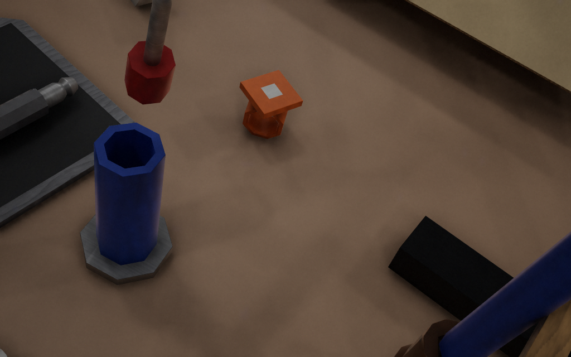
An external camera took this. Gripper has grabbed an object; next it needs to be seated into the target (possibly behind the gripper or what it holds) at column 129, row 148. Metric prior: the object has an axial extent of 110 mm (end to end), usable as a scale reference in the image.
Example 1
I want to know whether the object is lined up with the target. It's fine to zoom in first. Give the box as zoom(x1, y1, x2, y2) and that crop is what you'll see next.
zoom(60, 0, 320, 260)
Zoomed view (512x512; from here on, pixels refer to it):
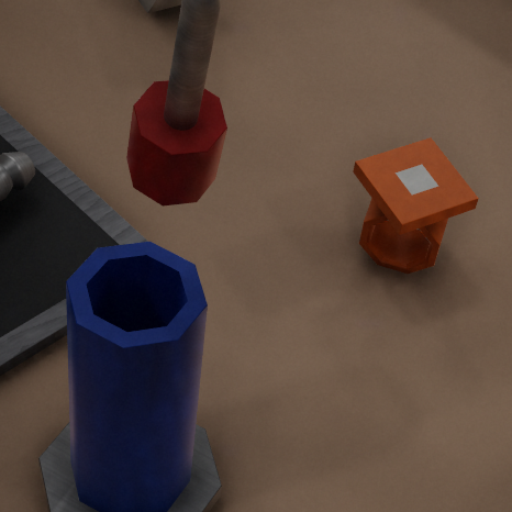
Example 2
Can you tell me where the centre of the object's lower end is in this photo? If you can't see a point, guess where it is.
[171, 169]
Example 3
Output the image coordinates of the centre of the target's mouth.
[137, 292]
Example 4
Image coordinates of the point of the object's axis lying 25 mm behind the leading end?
[182, 105]
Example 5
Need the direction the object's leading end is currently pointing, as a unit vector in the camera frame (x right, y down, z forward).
[-0.26, 0.41, 0.87]
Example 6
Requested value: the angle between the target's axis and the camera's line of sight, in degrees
38.8
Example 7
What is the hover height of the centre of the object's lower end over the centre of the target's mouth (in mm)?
30
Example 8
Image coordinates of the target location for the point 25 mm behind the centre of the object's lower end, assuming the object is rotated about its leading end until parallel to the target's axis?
[176, 84]
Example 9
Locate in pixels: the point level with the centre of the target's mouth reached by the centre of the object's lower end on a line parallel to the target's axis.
[165, 259]
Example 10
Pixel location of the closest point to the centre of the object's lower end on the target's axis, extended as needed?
[140, 203]
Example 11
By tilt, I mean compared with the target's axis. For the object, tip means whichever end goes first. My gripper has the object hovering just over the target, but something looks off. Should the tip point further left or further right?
Further right.
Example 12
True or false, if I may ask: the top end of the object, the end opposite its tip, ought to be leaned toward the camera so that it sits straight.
False
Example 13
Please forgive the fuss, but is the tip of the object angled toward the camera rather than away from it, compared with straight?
No
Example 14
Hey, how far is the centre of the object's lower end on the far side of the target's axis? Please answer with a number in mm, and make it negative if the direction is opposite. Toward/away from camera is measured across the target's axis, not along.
11
